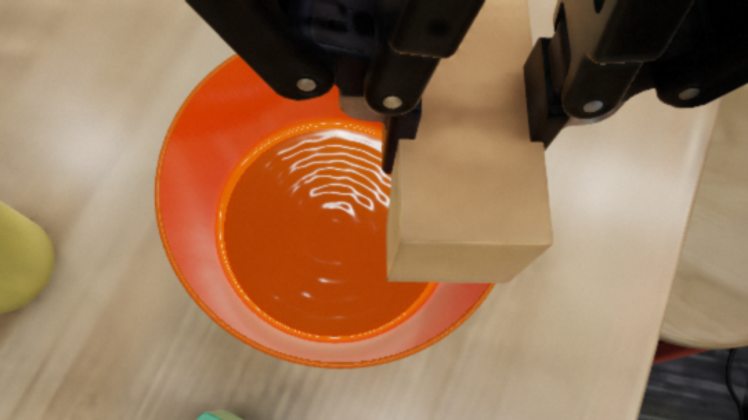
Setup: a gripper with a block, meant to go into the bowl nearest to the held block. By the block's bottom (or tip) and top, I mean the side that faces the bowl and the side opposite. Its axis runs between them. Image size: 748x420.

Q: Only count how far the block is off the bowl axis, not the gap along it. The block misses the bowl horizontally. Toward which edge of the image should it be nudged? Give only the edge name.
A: left
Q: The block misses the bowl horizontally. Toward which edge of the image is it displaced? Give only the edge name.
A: right
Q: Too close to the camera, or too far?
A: Too far.
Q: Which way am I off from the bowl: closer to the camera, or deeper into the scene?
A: Deeper into the scene.
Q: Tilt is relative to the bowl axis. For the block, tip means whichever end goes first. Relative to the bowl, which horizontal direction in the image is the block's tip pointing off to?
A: Right
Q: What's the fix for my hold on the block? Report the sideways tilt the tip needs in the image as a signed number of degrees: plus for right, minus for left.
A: -3°
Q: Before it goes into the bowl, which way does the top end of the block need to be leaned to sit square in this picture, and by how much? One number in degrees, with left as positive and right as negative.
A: -3°
